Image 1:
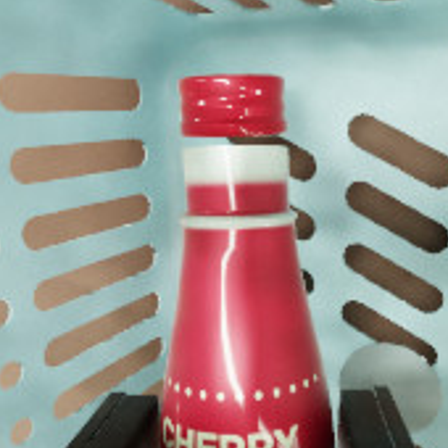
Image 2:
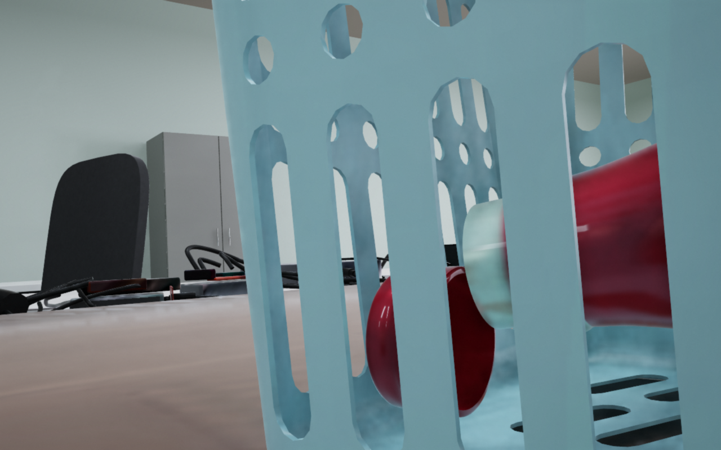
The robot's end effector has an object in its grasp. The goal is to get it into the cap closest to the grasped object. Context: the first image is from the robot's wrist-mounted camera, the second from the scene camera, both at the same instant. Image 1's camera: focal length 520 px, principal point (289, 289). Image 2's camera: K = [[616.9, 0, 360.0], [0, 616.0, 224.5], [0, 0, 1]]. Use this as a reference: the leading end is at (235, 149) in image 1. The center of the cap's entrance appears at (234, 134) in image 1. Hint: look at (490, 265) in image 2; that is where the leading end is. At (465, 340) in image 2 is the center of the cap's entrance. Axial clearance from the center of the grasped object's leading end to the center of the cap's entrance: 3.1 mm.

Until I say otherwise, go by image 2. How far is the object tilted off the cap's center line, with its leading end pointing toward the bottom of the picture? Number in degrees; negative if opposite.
7
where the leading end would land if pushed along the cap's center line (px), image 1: (235, 137)
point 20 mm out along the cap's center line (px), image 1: (238, 200)

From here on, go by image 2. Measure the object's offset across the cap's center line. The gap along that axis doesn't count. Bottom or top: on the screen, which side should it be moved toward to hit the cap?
bottom

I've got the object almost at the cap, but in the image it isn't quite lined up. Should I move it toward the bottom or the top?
bottom
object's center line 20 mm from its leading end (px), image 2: (580, 251)
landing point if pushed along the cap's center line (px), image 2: (478, 265)
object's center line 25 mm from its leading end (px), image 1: (239, 239)
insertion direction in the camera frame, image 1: [-0.02, -0.94, -0.33]
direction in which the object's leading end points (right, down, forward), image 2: [-0.82, 0.19, 0.54]

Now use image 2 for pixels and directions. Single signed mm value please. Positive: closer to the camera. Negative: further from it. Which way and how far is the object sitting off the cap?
-6.8

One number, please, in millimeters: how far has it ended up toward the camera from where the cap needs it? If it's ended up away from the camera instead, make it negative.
-6.8 mm

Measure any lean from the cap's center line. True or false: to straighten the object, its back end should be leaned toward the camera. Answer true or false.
true
